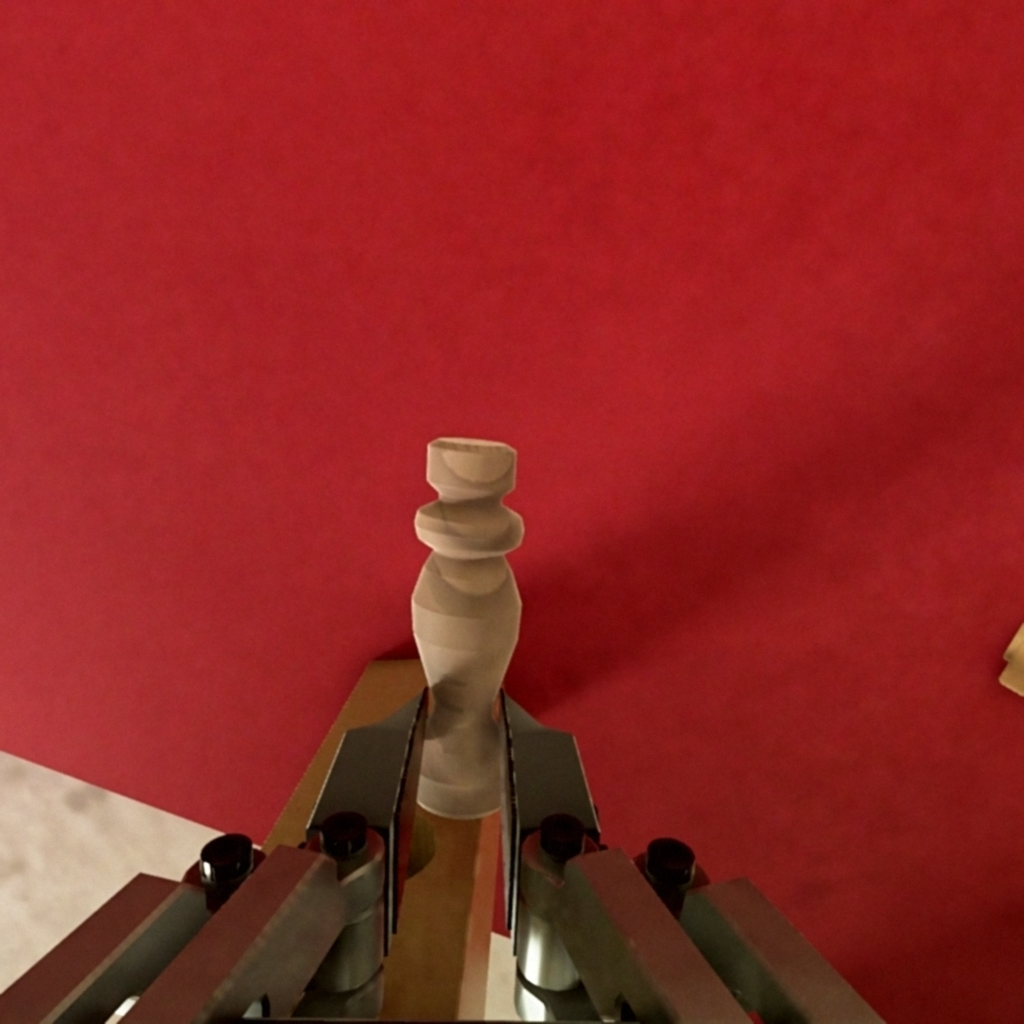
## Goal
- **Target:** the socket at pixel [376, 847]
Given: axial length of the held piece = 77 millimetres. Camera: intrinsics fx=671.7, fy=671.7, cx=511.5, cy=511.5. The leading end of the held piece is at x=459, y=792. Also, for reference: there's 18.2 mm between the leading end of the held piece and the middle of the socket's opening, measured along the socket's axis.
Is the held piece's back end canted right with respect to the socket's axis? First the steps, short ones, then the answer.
Leading end at x=459, y=792
50 mm back along its center line: x=478, y=574
If it were straight, that would be at x=443, y=574
The difference has a component of 34.4 px right
At about 4.86 px/mm, that's 34.4 / 4.86 = 7.1 mm
Its back end leans asin(7.1 / 50) = 8° that way, so its leading end points left
Answer: Yes
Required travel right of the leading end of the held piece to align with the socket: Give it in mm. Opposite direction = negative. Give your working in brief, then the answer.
Leading end at x=459, y=792, socket at x=376, y=847
Gap along the axis ≈ 18.2 mm
Pushed straight in, it lands at x=465, y=865
Its miss has a component of 87.1 px right
Scale that way ≈ 4.42 px/mm
Offset = 87.1 / 4.42 = 19.7 mm
Answer: -19.7
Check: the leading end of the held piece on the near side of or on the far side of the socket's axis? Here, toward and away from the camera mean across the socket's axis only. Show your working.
Leading end at x=459, y=792, socket at x=376, y=847
Gap along the axis ≈ 18.2 mm
Pushed straight in, it lands at x=465, y=865
Its miss has a component of 33.1 px to the near side
Scale that way ≈ 2.94 px/mm
Offset = 33.1 / 2.94 = 11.3 mm
Answer: Near side
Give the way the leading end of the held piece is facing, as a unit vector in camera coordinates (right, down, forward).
[-0.09, 0.98, 0.19]
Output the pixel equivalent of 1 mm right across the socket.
4.4
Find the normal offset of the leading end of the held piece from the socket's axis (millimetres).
22.7
